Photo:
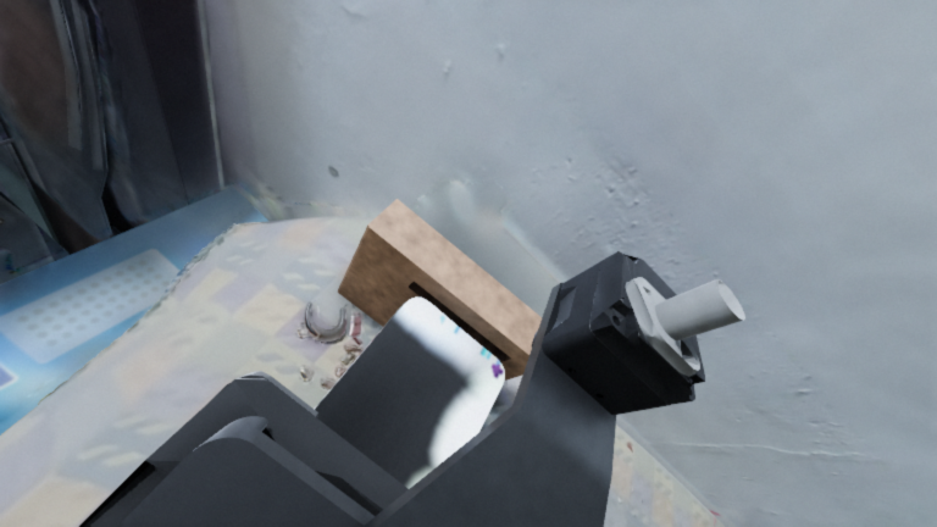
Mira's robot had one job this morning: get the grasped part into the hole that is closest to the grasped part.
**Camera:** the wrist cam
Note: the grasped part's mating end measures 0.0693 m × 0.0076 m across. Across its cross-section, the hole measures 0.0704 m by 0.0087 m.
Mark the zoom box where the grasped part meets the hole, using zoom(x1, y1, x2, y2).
zoom(270, 170, 610, 510)
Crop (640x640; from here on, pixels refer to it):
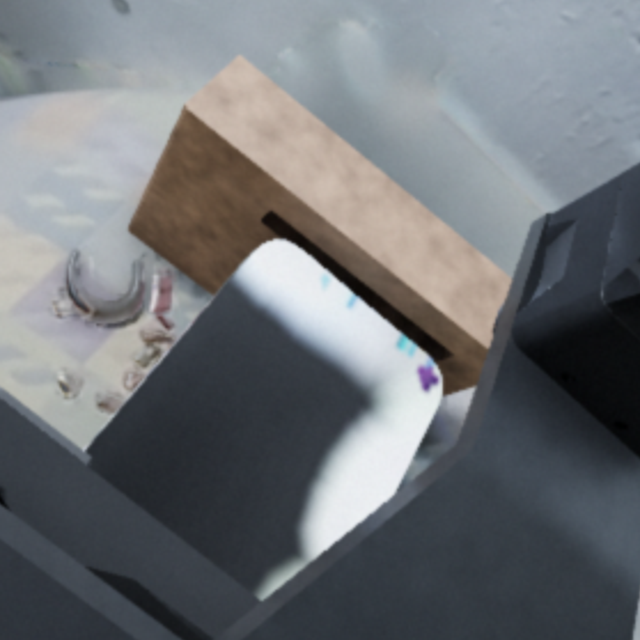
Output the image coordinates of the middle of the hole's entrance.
(358, 288)
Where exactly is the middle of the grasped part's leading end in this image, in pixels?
(361, 304)
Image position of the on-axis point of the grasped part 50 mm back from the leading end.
(258, 460)
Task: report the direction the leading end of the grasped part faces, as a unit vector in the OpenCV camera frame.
[0.50, -0.66, 0.55]
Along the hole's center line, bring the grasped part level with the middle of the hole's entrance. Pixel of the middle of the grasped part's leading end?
(365, 296)
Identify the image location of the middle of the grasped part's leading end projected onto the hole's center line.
(353, 296)
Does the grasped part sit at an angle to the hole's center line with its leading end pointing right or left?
Right
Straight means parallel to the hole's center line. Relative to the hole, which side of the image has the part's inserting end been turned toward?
Right
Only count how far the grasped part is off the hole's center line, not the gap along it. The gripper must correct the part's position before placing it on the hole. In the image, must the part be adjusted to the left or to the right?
To the left
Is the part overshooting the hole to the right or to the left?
right
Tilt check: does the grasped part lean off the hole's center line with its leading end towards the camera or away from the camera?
Towards
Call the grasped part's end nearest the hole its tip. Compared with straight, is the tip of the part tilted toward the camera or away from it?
The tip is tilted 6° toward the camera.
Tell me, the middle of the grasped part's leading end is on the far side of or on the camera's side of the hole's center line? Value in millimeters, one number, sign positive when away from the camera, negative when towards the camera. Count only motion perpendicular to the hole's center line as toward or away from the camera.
1.7
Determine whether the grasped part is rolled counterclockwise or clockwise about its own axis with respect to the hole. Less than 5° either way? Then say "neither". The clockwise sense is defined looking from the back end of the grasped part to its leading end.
neither
